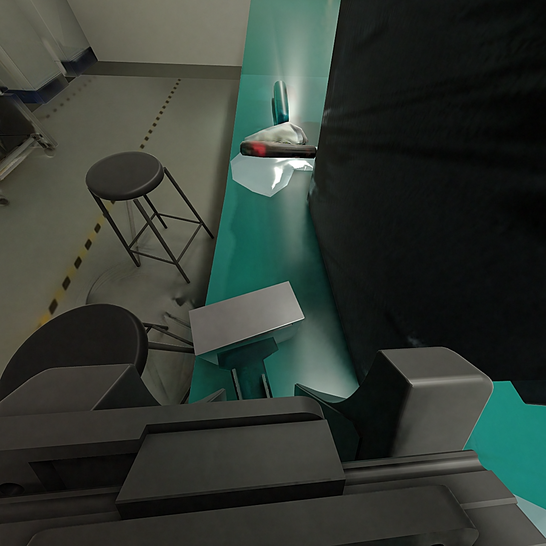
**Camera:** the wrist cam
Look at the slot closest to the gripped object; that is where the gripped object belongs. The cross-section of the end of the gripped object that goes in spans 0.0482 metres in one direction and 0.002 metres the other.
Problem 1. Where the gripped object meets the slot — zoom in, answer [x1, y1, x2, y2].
[140, 260, 340, 460]
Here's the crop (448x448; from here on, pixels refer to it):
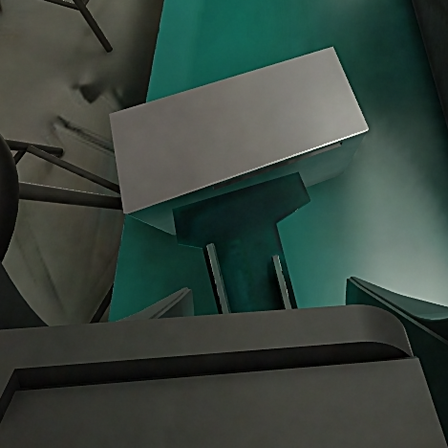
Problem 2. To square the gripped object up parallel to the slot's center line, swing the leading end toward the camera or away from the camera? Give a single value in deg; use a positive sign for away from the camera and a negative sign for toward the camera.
-4
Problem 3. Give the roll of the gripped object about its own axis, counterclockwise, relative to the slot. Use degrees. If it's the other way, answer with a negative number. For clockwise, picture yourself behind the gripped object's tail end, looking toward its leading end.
-3
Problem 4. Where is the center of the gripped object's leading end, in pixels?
(237, 188)
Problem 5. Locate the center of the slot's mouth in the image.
(279, 165)
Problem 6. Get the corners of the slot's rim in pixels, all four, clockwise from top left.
(212, 187), (342, 141), (341, 145), (214, 190)
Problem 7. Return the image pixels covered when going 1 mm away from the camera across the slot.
0.6
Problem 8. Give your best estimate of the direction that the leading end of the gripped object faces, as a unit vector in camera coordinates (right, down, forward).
[-0.32, -0.79, 0.52]
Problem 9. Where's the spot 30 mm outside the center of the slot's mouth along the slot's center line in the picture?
(305, 247)
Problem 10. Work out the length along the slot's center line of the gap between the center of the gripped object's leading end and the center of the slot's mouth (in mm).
3.4 mm
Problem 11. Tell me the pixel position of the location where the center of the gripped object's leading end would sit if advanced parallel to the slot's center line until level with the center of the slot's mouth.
(234, 179)
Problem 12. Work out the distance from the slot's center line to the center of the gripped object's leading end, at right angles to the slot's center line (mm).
17.7 mm
